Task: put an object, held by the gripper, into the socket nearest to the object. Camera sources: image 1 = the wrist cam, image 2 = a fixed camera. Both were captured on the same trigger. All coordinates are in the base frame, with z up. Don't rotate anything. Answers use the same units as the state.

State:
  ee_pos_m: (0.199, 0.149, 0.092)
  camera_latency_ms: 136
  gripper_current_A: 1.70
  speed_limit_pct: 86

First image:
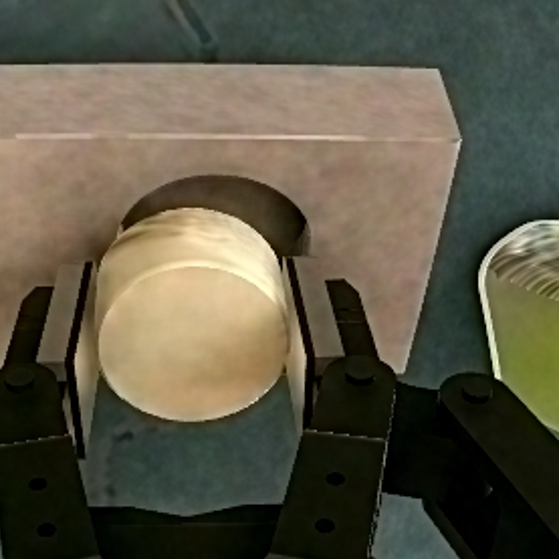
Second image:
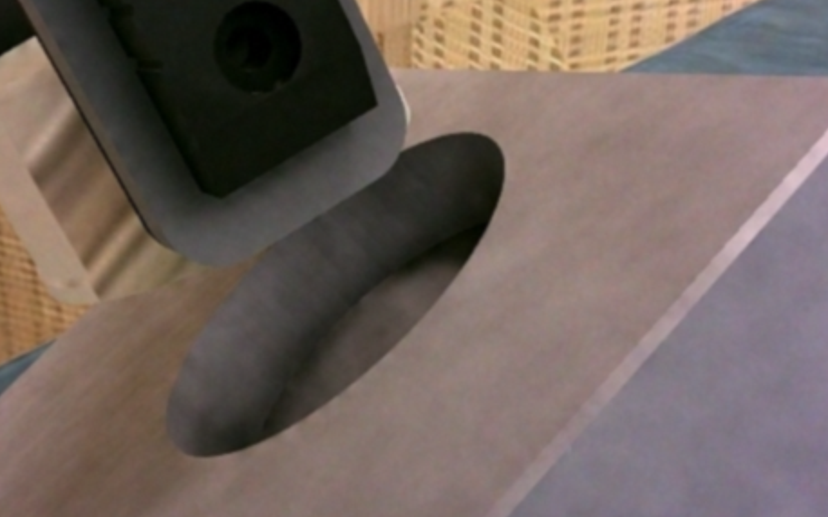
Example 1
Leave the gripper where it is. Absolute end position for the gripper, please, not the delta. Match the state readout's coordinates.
(0.199, 0.149, 0.092)

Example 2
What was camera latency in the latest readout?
136 ms
